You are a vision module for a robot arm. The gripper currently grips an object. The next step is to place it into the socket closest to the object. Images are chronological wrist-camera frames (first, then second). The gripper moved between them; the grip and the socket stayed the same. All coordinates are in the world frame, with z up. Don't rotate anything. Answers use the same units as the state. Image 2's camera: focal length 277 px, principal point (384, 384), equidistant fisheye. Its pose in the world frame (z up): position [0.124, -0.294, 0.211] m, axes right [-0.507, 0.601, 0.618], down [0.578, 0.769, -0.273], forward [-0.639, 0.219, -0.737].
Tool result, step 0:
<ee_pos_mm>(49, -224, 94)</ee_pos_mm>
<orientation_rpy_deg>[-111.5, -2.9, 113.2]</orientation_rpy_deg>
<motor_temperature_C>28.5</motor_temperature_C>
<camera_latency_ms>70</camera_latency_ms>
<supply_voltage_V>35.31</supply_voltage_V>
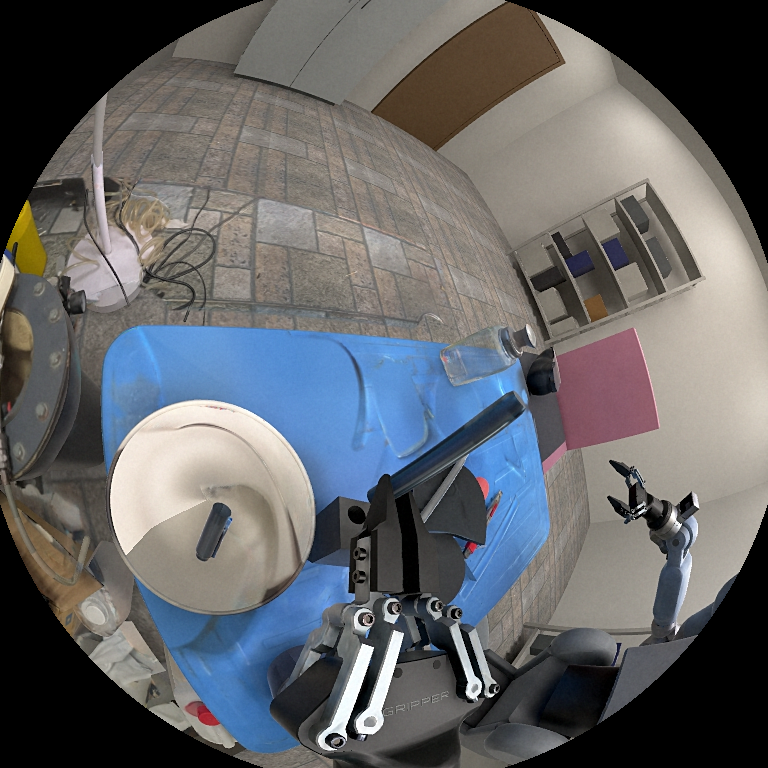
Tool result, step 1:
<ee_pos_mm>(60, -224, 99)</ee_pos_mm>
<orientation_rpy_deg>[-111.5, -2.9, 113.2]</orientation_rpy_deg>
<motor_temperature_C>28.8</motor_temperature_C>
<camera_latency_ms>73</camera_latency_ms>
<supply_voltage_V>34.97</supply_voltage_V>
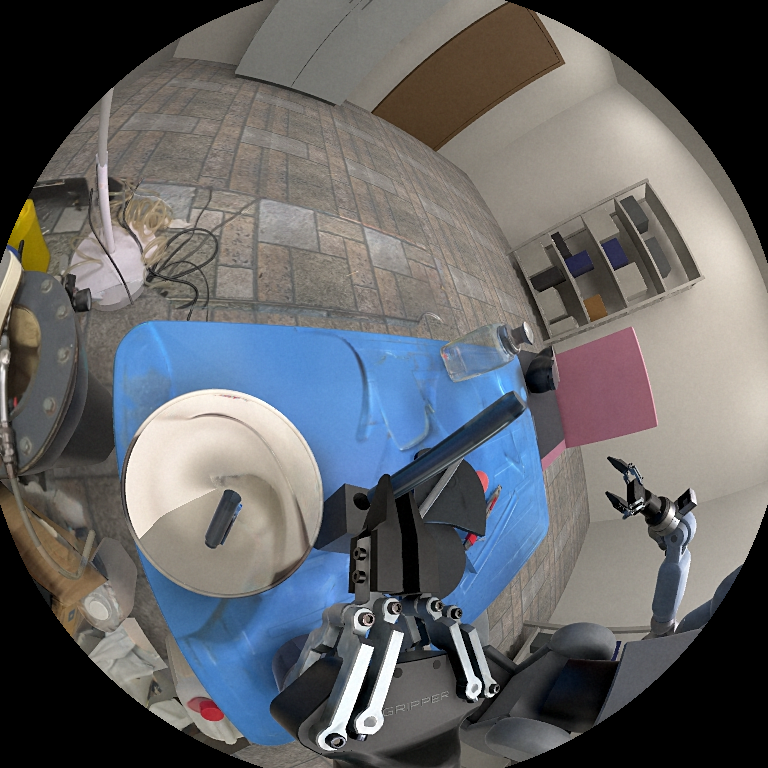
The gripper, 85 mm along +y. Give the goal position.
(60, -139, 99)
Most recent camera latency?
73 ms
